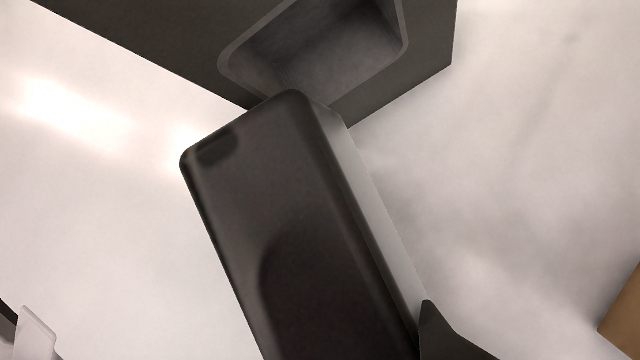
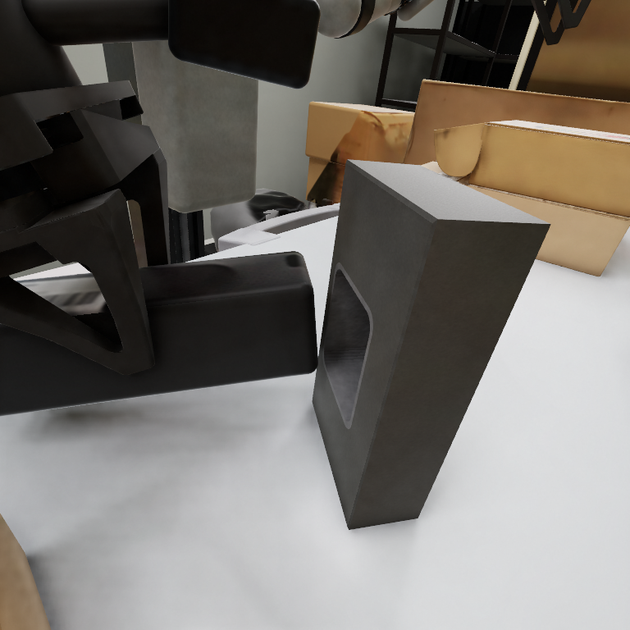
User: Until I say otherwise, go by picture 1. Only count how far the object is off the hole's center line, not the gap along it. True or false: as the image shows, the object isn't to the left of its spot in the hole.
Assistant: False

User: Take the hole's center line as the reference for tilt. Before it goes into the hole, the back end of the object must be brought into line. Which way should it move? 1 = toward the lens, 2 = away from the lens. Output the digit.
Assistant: 1

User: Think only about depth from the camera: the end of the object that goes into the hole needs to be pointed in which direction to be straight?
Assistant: Away from the camera

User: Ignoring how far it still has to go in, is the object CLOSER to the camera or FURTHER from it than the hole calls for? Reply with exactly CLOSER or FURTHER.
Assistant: FURTHER

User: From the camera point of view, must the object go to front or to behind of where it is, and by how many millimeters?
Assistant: To front, 7.7 mm
